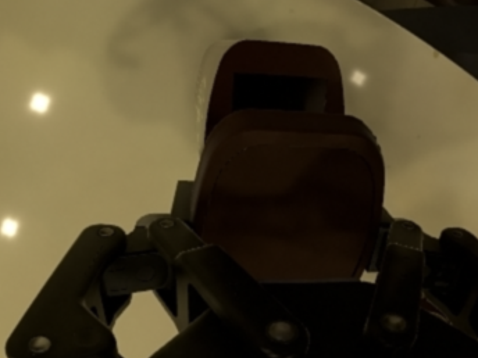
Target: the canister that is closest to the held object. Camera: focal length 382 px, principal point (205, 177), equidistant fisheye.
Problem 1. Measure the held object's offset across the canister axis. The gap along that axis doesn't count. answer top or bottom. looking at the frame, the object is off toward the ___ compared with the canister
bottom
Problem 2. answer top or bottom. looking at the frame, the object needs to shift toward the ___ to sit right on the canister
top
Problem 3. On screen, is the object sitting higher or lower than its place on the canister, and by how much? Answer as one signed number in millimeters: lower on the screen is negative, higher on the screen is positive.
-24.4 mm
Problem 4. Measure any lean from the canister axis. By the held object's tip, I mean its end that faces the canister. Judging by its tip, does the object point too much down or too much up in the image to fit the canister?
up
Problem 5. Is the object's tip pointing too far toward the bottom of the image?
No
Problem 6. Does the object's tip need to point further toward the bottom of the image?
Yes
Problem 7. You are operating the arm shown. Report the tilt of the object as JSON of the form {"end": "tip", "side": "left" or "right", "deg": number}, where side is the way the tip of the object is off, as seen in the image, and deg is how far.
{"end": "tip", "side": "right", "deg": 5}
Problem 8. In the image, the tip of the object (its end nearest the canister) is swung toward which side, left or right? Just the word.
right
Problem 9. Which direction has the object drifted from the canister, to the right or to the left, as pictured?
It has drifted to the left.
